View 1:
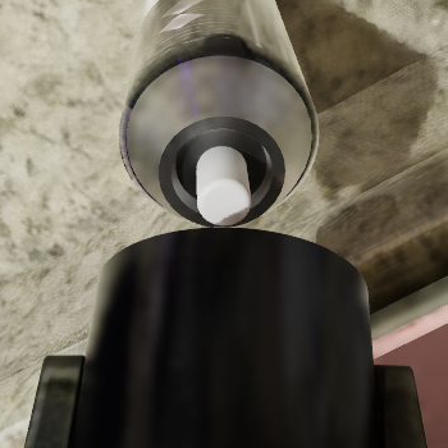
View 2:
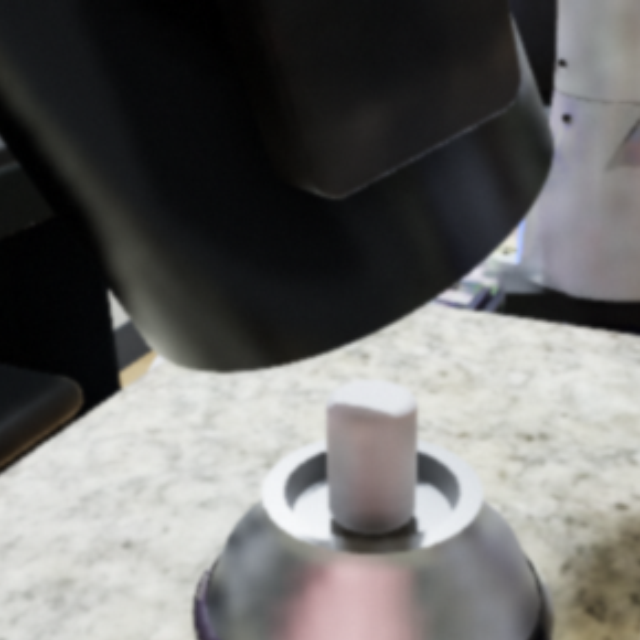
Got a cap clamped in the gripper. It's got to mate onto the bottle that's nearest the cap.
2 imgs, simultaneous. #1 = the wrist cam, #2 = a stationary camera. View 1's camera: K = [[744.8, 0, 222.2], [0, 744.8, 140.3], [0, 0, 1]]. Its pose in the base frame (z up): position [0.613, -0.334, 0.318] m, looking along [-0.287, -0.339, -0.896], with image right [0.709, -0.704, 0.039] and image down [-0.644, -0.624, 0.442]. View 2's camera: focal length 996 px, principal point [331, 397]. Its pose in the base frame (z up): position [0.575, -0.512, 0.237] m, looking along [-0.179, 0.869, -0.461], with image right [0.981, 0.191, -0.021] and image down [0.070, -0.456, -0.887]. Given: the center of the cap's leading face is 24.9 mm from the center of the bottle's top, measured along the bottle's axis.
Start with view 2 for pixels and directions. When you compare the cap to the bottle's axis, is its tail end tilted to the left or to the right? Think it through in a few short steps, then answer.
Leading end at [335, 218]
10 mm back along its center line: [297, 145]
If it were straight, that would be at [333, 131]
The difference has a component of 36.1 px to the left
At about 9.08 px/mm, that's 36.1 / 9.08 = 4.0 mm
Its tail end leans asin(4.0 / 10) = 24° that way, so its leading end points to the right
Final answer: left

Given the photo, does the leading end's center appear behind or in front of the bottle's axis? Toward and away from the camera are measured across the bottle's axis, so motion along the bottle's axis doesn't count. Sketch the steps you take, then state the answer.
View 2: leading end at [335, 218], bottle at [371, 396]
View 1: leading end at [231, 296], bottle at [224, 205]
Let g be the gap along the axis, d the offset away from view 2's camera, and s the offset to the right in view 2
s ≈ -4.2 mm
In view 2 it looks 20.5 mm out along the axis: 0.89 g + 0.46 d + 0.01 s = 20.5
In view 1 it looks 17.5 mm out along the axis: 0.52 g - 0.54 d - 0.66 s = 17.5
Solving: g = 24.8 mm, d = -3.4 mm
Final answer: in front

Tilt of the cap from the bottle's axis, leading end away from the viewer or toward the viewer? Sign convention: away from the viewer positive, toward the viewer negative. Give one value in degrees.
12
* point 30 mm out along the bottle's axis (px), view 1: [231, 290]
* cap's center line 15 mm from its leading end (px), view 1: [228, 372]
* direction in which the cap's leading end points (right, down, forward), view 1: [0.04, -0.79, 0.62]
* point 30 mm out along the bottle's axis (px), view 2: [371, 166]
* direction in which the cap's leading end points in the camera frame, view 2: [0.42, 0.71, 0.57]
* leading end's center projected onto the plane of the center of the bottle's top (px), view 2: [339, 409]
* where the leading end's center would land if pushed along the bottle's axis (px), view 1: [226, 225]

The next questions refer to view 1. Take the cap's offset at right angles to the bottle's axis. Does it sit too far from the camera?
Yes.

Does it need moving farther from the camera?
No.
